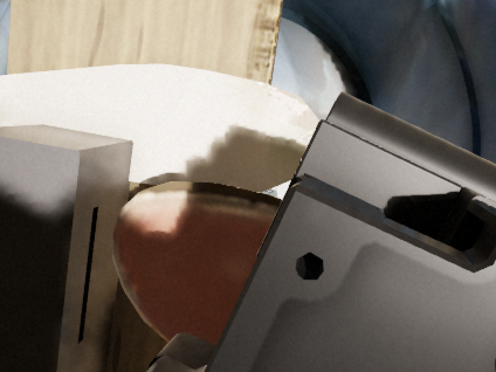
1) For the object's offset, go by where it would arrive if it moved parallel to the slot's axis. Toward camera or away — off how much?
33 mm toward the camera.
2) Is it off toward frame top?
Yes
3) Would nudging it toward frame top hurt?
Yes
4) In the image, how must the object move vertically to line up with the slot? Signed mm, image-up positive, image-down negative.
-19 mm
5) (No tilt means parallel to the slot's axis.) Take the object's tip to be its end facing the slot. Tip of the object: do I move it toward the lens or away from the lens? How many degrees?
Toward the lens, 8°
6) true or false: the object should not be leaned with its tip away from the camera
true
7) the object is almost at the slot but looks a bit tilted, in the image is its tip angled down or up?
its tip is angled up.
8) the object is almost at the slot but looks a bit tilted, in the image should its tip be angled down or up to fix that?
its tip should be angled down.
